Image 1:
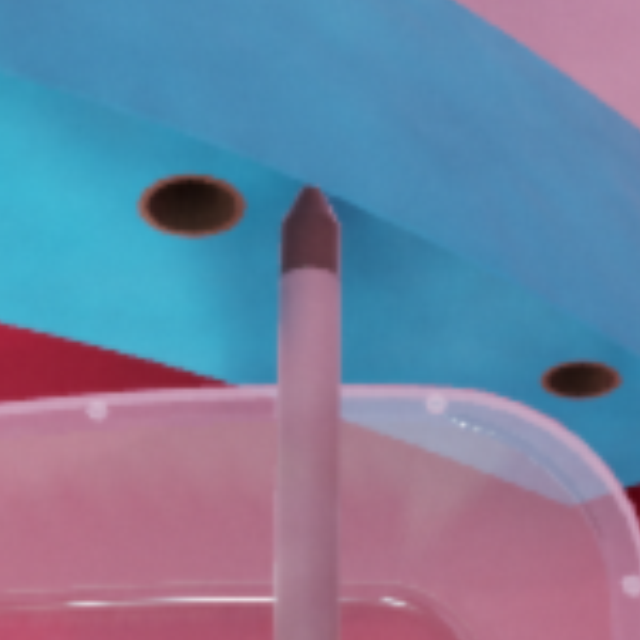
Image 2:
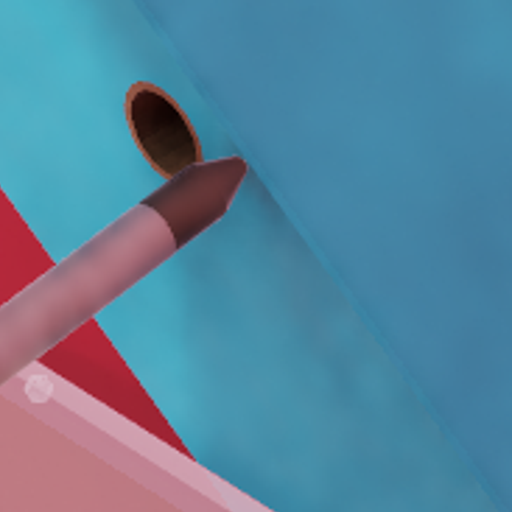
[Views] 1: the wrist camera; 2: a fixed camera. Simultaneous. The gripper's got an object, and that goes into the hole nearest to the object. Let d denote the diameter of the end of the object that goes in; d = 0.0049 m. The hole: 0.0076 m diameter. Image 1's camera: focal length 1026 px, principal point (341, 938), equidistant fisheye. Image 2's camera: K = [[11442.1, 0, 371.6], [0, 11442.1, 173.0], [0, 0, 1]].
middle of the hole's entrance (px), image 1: (191, 207)
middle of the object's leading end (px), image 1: (310, 188)
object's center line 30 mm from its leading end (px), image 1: (307, 525)
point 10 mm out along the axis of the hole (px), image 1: (184, 298)
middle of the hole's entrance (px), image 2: (163, 134)
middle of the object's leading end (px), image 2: (242, 162)
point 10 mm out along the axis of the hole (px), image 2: (66, 193)
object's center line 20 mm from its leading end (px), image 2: (51, 308)
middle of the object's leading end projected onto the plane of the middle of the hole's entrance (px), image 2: (248, 159)
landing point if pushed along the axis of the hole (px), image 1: (310, 183)

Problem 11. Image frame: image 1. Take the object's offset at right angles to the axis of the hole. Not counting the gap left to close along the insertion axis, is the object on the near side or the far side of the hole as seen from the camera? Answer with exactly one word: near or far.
near

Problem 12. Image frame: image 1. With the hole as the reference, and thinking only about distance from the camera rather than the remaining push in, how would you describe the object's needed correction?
Further from the camera

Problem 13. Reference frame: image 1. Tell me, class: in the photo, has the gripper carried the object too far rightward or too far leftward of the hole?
It has carried it too far rightward.

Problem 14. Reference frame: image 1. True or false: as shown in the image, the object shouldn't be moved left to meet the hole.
False

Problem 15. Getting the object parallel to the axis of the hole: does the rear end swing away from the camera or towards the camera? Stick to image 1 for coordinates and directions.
towards

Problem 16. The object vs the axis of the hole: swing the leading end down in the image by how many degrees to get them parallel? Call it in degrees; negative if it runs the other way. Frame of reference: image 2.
+5.2
